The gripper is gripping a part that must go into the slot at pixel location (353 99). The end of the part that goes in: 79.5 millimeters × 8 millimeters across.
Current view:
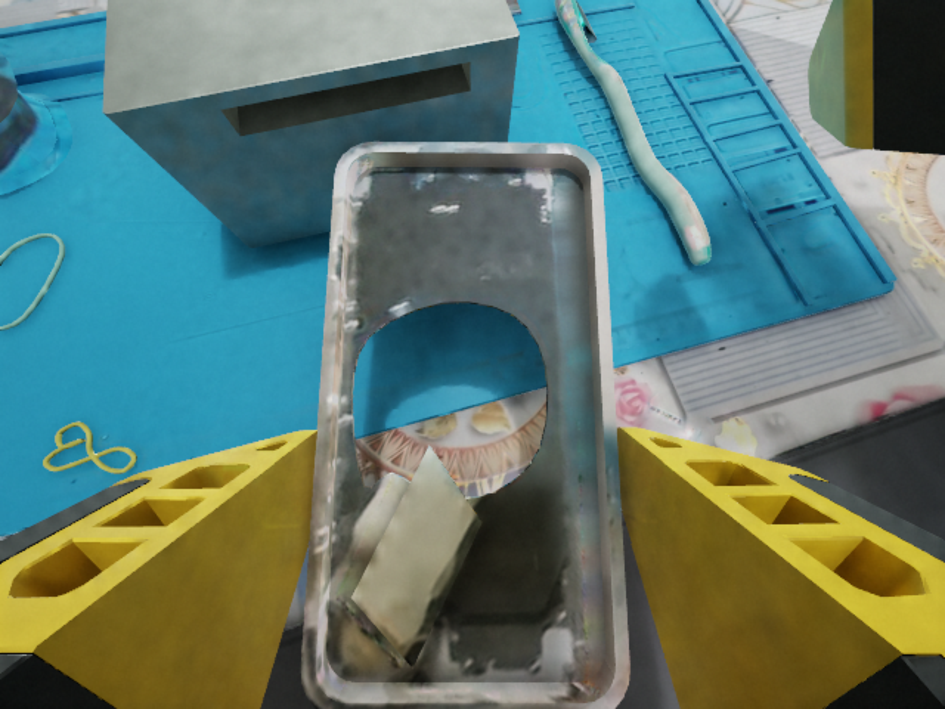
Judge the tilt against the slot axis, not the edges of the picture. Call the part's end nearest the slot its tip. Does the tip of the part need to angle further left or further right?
Further left
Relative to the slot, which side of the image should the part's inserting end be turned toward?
Left
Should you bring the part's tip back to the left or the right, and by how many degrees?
The left, 15.1°
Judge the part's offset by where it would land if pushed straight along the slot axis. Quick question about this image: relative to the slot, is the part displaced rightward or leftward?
It's displaced rightward.
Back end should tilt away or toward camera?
toward
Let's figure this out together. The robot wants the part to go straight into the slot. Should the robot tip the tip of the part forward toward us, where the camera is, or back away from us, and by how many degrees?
Back away from us, 6.6 degrees.
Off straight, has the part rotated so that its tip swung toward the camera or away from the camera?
Toward the camera
